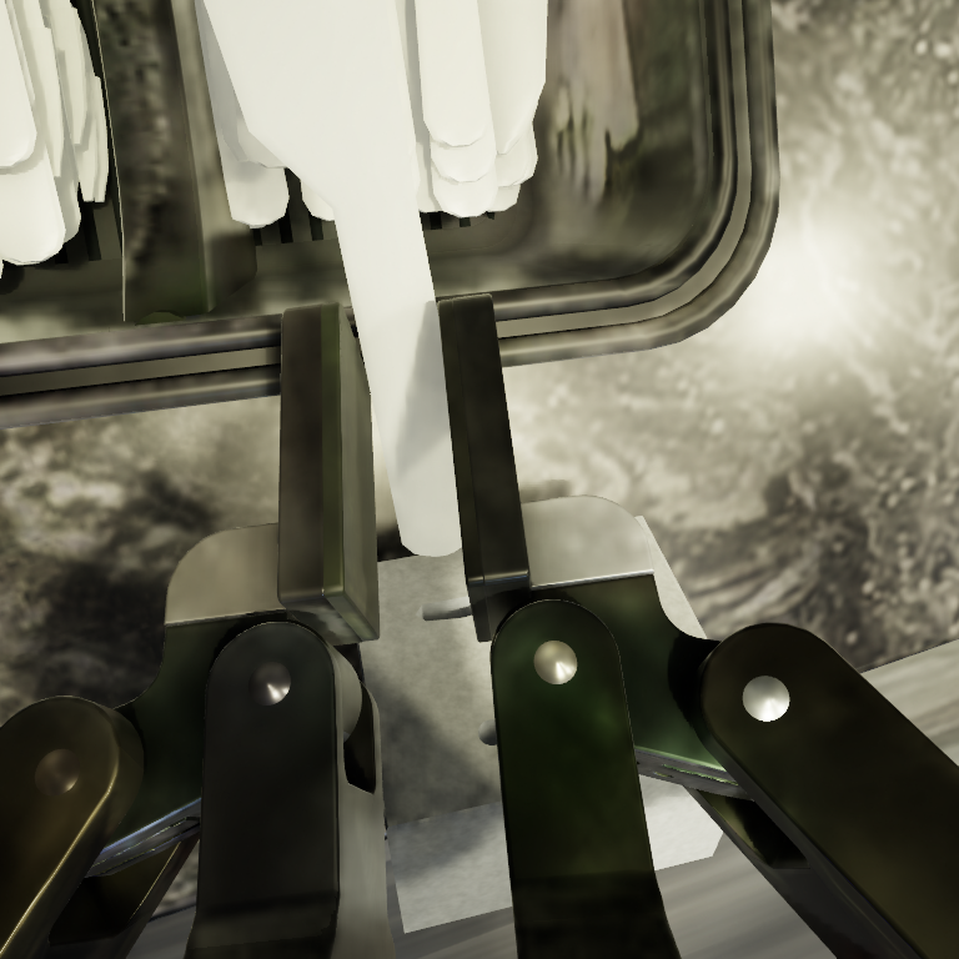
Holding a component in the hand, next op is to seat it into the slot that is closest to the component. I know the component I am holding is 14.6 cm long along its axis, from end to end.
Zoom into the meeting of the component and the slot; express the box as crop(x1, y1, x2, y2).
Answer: crop(260, 260, 720, 720)
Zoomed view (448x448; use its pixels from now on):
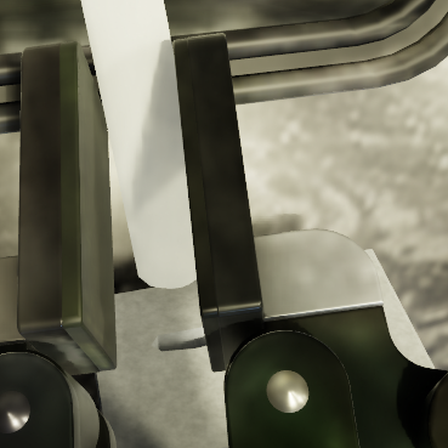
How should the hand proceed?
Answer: Tilt the component's back end 6 deg right and 8 deg away from the camera, pivoting on its leading end. Move the component 1.9 mm right and 2.6 mm away from the camera. Then push it straight in.
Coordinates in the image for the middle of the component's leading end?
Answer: [180, 284]
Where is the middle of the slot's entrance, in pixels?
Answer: [193, 338]
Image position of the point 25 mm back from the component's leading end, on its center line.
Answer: [158, 193]
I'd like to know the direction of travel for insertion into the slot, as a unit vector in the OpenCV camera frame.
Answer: [0.00, 0.73, 0.69]
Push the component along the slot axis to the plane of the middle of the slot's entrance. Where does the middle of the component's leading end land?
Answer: [183, 349]
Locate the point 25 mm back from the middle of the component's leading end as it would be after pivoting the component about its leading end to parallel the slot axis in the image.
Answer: [175, 176]
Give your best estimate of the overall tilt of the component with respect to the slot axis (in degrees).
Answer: 10
